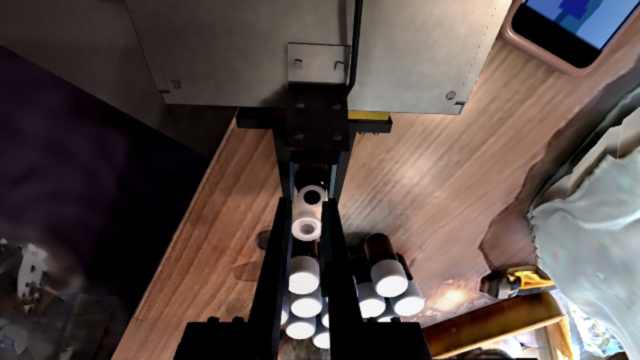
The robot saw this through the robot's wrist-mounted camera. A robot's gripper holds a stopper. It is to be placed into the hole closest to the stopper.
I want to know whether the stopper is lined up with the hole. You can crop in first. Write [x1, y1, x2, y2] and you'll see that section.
[280, 150, 380, 250]
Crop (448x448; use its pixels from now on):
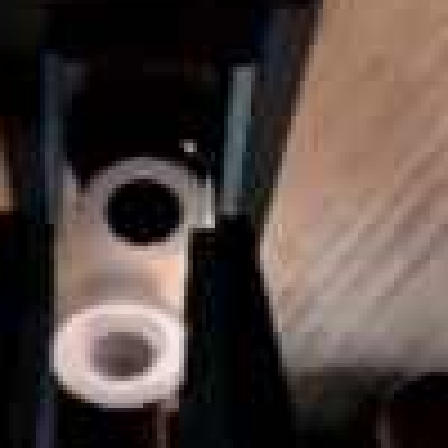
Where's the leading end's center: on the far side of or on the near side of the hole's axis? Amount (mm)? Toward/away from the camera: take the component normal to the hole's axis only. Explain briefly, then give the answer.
Leading end at [122, 289], hole at [143, 212]
Gap along the axis ≈ 22.3 mm
Pushed straight in, it lands at [122, 198]
Its miss has a component of 14.4 px to the near side
Scale that way ≈ 5.82 px/mm
Offset = 14.4 / 5.82 = 2.5 mm
=> Near side, 2.5 mm
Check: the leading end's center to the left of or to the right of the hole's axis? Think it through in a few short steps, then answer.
Leading end at [122, 289], hole at [143, 212]
Gap along the axis ≈ 22.3 mm
Pushed straight in, it lands at [122, 198]
Its miss has a component of 20.8 px left
Scale that way ≈ 6.87 px/mm
Offset = 20.8 / 6.87 = 3.0 mm
=> Left
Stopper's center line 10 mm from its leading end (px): [121, 342]
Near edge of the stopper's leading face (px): [121, 258]
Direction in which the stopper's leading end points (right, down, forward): [-0.03, -0.53, 0.85]
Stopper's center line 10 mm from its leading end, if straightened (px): [122, 338]
